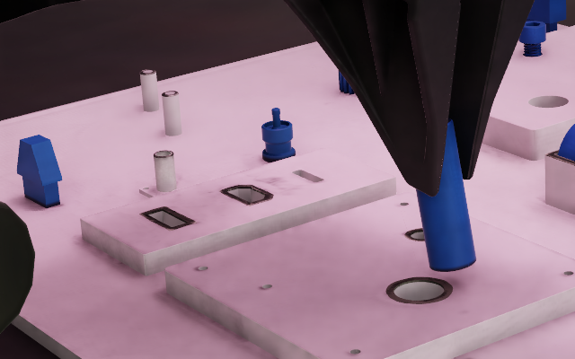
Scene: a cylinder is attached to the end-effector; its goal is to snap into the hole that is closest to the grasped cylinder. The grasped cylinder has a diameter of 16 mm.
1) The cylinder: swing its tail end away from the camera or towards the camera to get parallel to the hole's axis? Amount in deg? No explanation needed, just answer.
5° towards
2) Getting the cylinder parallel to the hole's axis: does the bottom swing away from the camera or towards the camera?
away
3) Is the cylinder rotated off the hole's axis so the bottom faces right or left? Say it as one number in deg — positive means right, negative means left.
7
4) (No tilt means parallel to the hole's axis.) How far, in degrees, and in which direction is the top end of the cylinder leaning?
7° to the left
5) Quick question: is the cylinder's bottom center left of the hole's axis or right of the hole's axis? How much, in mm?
11.8 mm right
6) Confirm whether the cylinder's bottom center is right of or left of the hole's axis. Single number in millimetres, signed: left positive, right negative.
-11.8
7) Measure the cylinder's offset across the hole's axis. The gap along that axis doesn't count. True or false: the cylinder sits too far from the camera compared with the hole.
True
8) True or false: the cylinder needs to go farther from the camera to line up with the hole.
False
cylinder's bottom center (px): x=453, y=264
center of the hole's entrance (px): x=419, y=290
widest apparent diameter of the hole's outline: 50 px
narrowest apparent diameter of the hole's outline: 20 px
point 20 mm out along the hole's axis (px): x=416, y=234
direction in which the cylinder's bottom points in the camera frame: [0.19, 0.95, 0.24]
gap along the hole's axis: 6.7 mm
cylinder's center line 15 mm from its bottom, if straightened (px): x=451, y=222
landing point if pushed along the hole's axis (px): x=453, y=282
